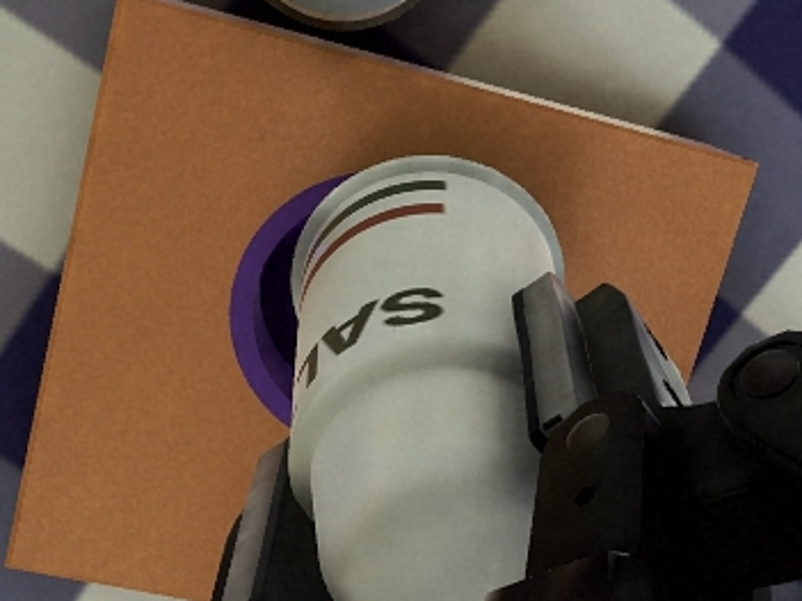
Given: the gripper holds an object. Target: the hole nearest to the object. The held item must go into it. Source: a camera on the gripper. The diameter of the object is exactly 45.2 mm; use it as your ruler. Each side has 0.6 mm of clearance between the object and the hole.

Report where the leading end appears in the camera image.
[428, 277]
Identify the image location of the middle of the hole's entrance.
[378, 317]
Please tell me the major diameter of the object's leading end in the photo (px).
269
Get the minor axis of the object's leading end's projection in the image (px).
236
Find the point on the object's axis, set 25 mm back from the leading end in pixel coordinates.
[433, 357]
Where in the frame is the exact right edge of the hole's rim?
[501, 313]
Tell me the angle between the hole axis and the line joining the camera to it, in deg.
15
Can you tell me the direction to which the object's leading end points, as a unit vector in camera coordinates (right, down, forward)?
[-0.07, -0.49, 0.87]
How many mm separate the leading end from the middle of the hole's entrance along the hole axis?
20.7 mm
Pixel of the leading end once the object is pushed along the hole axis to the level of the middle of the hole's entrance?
[420, 252]
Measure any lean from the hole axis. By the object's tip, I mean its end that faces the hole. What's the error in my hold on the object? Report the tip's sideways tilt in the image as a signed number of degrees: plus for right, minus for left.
3°
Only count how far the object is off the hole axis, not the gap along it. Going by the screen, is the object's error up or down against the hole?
The error is up on the screen.
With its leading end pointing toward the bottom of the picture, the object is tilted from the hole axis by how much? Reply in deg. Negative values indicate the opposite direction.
-15
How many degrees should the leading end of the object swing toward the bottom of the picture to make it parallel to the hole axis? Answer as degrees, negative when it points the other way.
15
